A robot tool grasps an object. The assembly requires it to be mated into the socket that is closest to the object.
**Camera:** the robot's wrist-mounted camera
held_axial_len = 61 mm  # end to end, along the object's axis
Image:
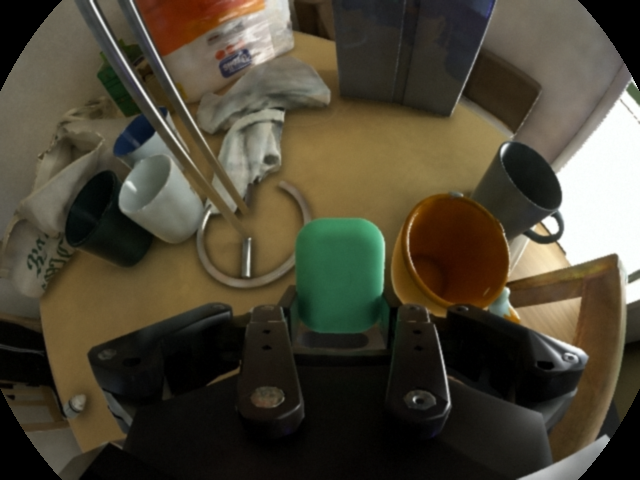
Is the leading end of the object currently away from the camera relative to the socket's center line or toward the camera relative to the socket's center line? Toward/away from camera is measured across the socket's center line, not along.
toward
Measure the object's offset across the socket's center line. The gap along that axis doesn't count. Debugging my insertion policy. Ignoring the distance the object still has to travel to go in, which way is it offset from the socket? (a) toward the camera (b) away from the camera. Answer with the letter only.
a
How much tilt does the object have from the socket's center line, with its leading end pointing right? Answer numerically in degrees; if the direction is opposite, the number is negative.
0
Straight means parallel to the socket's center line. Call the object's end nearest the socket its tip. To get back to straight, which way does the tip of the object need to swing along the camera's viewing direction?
Toward the camera
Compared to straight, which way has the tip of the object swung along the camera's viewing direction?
Away from the camera
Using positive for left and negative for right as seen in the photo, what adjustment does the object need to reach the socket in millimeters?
+3.4 mm
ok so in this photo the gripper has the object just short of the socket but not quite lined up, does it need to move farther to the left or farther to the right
farther to the left
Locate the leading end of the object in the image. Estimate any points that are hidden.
[338, 330]
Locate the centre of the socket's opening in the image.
[332, 339]
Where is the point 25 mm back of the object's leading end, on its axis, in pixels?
[339, 287]
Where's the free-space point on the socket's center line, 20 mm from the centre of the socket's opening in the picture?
[333, 312]
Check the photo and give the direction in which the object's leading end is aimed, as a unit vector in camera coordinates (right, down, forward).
[0.01, 0.99, 0.11]
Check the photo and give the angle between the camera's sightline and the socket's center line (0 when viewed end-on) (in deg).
63°
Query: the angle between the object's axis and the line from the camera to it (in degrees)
62°
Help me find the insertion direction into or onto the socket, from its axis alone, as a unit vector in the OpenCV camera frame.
[0.00, 1.00, 0.07]
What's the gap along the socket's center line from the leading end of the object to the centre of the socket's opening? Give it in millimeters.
18.8 mm
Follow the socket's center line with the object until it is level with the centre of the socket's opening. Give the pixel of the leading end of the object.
[337, 359]
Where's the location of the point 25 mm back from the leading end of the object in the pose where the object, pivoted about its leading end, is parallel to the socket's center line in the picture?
[339, 286]
